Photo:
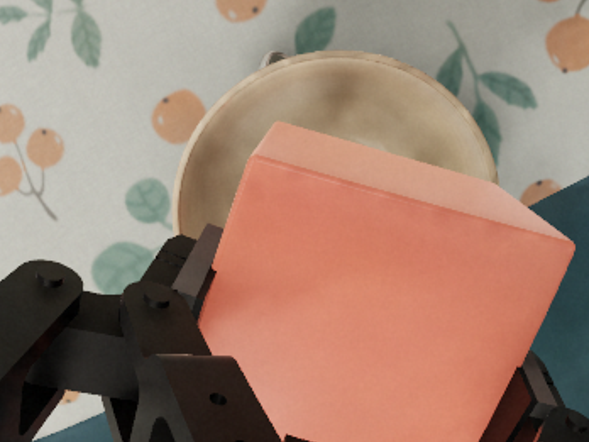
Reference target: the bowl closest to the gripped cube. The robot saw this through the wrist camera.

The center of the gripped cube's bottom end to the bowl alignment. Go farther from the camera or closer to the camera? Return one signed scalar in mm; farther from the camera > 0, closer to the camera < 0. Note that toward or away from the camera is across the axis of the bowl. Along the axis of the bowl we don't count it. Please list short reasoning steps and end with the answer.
Leading end at (346, 261), bowl at (339, 221)
Gap along the axis ≈ 23.9 mm
Pushed straight in, it lands at (342, 237)
Its miss has a component of 16.5 px farther from the camera
Scale that way ≈ 2.73 px/mm
Offset = 16.5 / 2.73 = 6.0 mm
=> -6.0
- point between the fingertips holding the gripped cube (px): (354, 310)
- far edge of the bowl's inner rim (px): (362, 361)
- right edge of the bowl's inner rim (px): (495, 195)
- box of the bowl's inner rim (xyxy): [178, 57, 495, 362]
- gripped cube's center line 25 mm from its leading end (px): (349, 290)
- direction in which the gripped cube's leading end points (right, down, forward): [-0.11, -0.15, 0.98]
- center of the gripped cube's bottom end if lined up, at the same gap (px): (342, 243)
